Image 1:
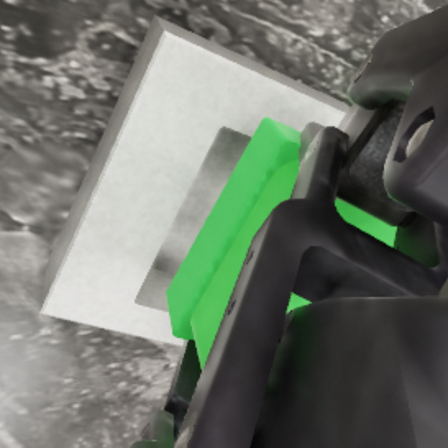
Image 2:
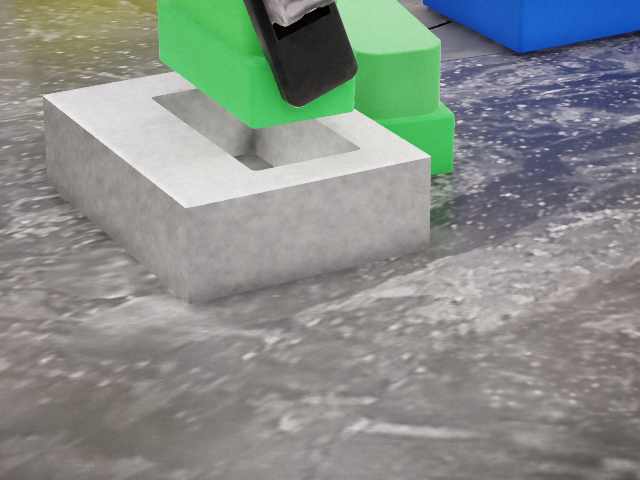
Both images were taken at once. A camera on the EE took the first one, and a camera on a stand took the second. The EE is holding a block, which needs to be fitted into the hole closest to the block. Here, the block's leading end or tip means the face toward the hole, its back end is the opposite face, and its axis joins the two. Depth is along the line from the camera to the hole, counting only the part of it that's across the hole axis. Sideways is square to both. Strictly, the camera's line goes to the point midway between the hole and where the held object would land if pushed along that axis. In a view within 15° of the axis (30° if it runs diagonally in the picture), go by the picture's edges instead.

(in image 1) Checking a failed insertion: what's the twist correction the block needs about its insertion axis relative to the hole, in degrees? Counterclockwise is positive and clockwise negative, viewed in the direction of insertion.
2°
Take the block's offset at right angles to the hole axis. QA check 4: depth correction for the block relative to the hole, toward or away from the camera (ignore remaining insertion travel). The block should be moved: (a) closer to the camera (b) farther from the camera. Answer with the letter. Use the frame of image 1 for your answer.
b
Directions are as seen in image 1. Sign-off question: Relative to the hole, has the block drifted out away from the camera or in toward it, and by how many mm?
In toward the camera, 2.3 mm
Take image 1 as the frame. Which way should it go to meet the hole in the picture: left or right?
Left
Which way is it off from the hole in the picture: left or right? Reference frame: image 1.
Right
